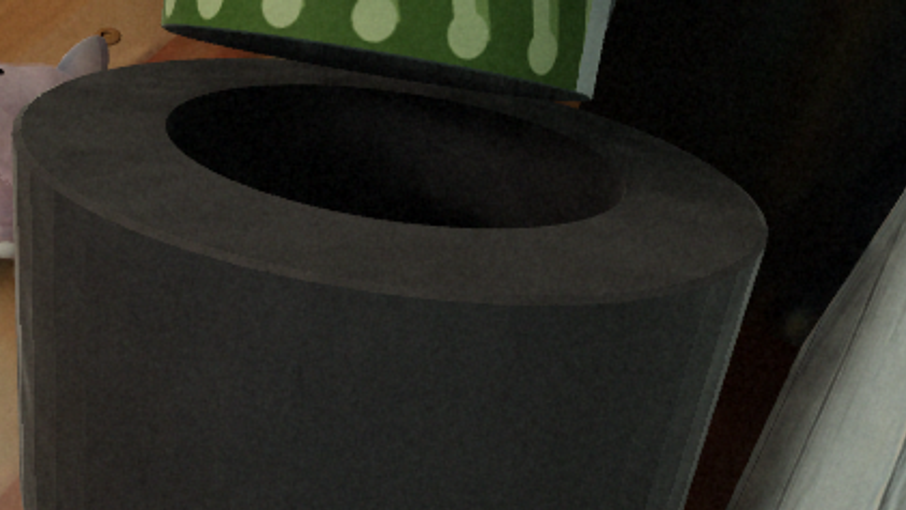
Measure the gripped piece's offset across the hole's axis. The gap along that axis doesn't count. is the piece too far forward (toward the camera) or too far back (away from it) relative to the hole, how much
too far back, 5.1 mm

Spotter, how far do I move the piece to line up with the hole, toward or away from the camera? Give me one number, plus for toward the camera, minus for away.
+5.1 mm

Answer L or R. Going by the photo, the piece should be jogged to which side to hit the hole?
R

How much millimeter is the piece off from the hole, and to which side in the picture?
4.7 mm to the left

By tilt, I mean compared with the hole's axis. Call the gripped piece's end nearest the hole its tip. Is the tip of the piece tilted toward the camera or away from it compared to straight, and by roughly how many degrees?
Toward the camera, 14°

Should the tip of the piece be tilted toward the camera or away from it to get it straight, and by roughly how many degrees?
Away from the camera, 14°
